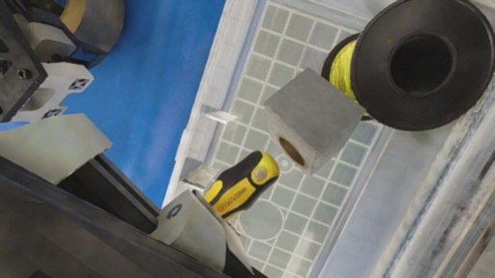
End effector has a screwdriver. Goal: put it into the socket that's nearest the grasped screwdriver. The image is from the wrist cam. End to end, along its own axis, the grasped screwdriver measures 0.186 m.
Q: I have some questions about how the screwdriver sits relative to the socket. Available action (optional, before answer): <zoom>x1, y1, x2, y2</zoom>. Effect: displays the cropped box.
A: <zoom>170, 90, 330, 250</zoom>
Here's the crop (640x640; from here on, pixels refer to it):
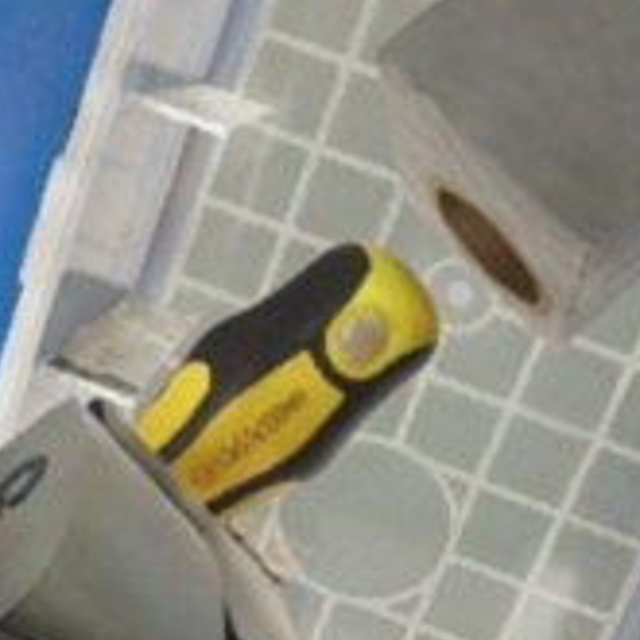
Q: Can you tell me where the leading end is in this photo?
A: (414, 276)
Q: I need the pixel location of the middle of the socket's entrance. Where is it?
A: (486, 246)
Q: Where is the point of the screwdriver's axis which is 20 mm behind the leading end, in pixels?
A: (319, 355)
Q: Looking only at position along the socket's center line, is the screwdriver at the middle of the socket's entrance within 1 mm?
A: no
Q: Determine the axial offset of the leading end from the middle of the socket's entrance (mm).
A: 16 mm
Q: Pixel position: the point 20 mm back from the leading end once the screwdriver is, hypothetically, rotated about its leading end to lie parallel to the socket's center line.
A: (320, 355)
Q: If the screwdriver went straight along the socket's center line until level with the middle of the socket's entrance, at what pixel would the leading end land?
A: (486, 216)
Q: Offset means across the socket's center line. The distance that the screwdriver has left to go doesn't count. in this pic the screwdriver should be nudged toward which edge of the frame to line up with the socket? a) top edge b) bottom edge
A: b
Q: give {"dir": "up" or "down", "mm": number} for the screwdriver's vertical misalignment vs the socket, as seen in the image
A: {"dir": "up", "mm": 4}
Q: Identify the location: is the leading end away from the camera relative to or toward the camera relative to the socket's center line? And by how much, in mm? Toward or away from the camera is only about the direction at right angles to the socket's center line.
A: Can't tell exactly from this view: probably between 22 mm toward and 10 mm toward. A closer look or another angle would help.
